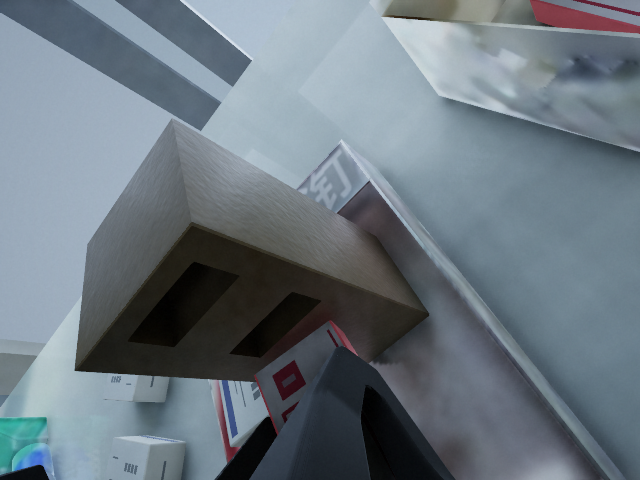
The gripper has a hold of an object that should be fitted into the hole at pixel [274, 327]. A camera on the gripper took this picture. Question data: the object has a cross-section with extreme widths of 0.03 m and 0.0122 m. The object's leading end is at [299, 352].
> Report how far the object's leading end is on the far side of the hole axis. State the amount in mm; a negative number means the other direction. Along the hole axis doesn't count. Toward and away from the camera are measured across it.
13.0

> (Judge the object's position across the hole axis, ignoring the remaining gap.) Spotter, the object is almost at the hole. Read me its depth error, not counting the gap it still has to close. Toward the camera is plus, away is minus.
-13.0 mm

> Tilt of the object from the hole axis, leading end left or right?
Left

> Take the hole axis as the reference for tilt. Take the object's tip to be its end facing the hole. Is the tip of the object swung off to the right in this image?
No.

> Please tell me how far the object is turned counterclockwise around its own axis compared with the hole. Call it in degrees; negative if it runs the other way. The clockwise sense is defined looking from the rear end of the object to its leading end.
-20
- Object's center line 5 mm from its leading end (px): [306, 365]
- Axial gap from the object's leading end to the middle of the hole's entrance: 4.2 mm
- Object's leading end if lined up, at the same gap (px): [278, 339]
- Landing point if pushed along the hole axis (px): [295, 341]
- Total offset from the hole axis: 13.9 mm
